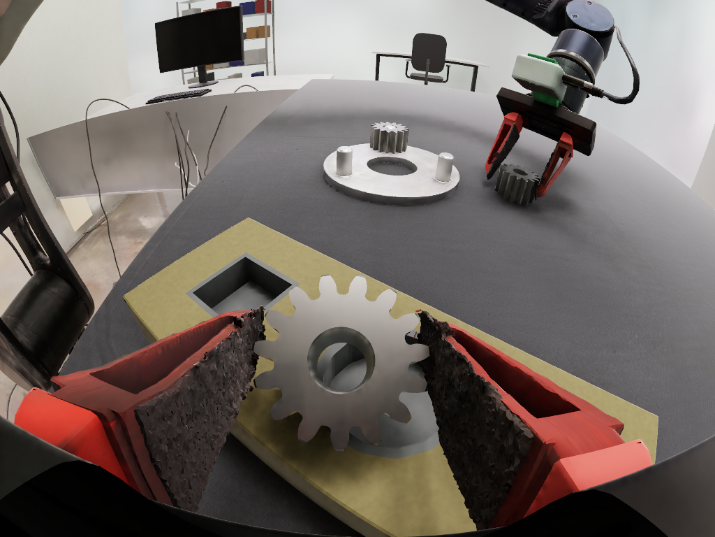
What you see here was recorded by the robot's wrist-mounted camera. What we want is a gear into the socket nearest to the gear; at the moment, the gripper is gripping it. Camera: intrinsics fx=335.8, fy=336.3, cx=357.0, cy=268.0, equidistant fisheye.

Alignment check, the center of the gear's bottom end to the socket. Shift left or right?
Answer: right

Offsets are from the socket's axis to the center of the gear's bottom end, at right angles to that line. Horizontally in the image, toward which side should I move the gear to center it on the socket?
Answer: The right.
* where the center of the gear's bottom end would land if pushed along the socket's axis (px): x=341, y=385

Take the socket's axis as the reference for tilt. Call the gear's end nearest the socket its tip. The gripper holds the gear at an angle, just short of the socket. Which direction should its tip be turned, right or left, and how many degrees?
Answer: Right, 4 degrees

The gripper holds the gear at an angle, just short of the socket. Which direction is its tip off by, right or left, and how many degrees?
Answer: Left, 4 degrees
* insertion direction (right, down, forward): [-0.04, 0.77, 0.64]
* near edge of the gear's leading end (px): x=330, y=435
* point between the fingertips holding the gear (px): x=342, y=346
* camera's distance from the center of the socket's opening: 11.4 cm

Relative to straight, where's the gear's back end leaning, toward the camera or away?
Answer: It's leaning toward the camera.

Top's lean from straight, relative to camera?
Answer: 29° toward the camera.
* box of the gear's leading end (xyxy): [273, 300, 410, 436]
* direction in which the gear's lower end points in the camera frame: [-0.04, 0.35, 0.94]
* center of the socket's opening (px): x=390, y=384
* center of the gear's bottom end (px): x=341, y=367
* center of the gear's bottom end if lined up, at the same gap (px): x=394, y=365

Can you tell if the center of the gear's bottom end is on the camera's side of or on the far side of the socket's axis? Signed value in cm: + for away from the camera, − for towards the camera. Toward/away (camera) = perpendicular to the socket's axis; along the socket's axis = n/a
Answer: -0.25
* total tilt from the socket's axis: 30°
